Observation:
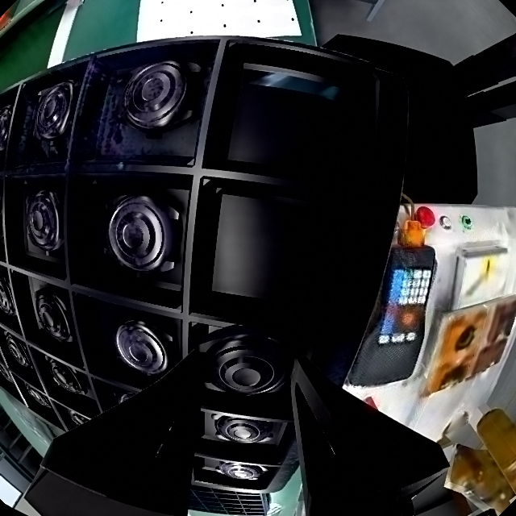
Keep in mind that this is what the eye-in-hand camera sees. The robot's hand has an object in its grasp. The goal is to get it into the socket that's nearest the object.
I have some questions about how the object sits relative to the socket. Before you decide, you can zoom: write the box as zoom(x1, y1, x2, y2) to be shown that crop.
zoom(80, 150, 370, 440)
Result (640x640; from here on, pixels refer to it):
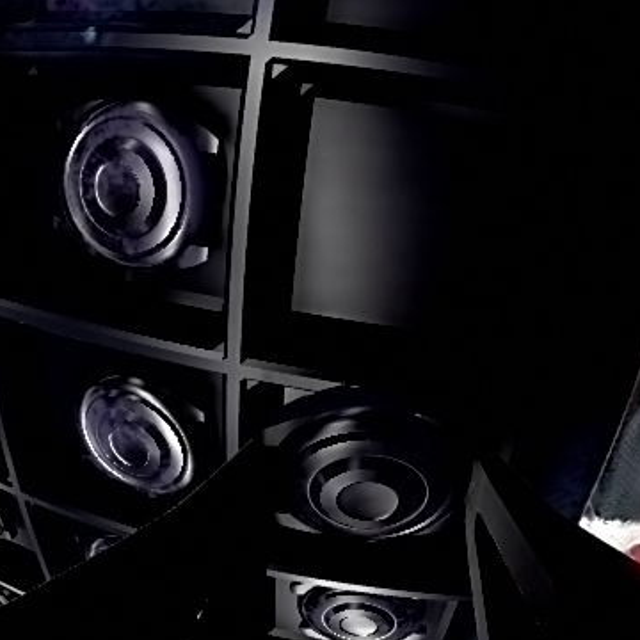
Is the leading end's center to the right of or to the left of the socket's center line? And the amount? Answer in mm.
4.2 mm left
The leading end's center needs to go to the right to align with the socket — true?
Yes
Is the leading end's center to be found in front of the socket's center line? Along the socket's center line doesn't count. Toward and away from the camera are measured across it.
Yes
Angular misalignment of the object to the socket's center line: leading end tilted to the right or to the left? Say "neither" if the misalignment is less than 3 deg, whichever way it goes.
Left
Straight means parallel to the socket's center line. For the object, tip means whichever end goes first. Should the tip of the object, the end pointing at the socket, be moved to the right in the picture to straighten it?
Yes
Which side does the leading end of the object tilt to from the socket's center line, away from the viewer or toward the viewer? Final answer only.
Toward
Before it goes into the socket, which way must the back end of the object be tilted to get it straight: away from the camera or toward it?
The back end must be tilted 8° toward the camera.
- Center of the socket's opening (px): (383, 510)
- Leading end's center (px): (369, 454)
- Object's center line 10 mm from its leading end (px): (368, 491)
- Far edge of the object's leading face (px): (363, 513)
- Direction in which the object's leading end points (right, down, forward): [-0.02, -0.39, 0.92]
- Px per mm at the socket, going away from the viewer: 3.0
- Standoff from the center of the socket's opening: 6.1 mm
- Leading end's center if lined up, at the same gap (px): (381, 527)
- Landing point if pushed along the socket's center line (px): (371, 437)
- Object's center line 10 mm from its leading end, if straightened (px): (365, 485)
